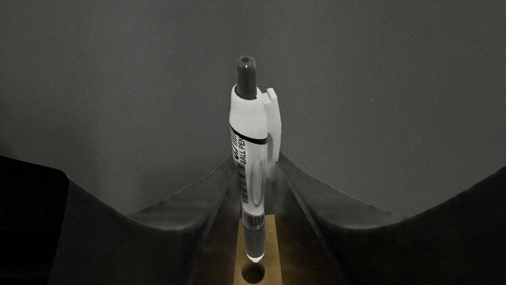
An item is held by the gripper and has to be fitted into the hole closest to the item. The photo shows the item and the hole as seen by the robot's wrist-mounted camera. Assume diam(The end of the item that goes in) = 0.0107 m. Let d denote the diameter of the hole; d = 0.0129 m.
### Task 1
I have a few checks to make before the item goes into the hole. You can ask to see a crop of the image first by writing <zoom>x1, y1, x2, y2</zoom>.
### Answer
<zoom>180, 185, 280, 285</zoom>
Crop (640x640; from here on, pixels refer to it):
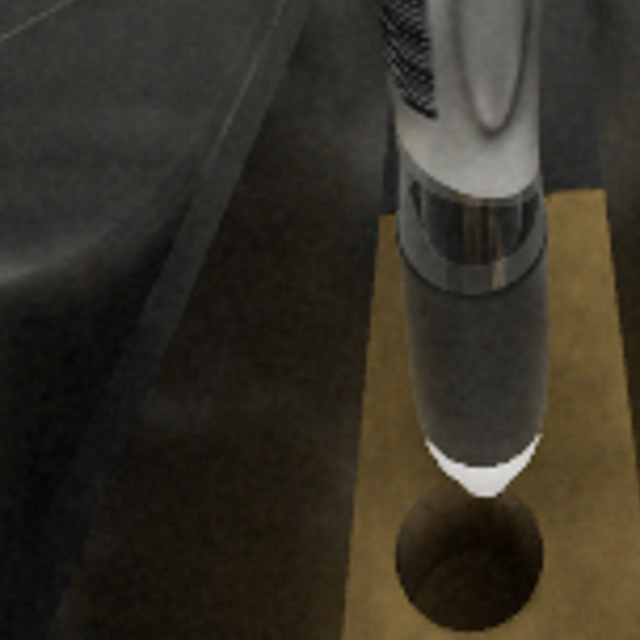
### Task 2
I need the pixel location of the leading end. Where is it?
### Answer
(485, 475)
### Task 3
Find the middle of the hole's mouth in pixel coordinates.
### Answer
(469, 553)
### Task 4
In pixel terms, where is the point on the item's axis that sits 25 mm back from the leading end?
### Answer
(480, 374)
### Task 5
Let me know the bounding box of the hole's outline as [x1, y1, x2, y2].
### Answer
[395, 477, 543, 632]
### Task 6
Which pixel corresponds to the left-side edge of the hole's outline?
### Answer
(395, 564)
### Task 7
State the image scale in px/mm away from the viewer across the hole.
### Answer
11.9
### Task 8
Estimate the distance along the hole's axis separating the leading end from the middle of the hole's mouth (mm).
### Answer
0
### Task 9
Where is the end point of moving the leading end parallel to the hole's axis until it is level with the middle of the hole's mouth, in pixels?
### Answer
(485, 475)
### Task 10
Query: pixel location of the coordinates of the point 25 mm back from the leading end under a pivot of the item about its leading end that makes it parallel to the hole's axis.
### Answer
(473, 373)
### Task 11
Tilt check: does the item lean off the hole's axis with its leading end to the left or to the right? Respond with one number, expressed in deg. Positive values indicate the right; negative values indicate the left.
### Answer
-1
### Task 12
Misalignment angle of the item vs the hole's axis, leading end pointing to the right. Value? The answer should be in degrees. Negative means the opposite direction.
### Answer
-1
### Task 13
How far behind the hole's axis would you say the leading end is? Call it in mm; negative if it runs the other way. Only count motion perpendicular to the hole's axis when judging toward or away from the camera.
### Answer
6
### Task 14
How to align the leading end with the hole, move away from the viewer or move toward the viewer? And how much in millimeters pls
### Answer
6 mm toward
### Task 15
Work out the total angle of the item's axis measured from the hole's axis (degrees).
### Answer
1
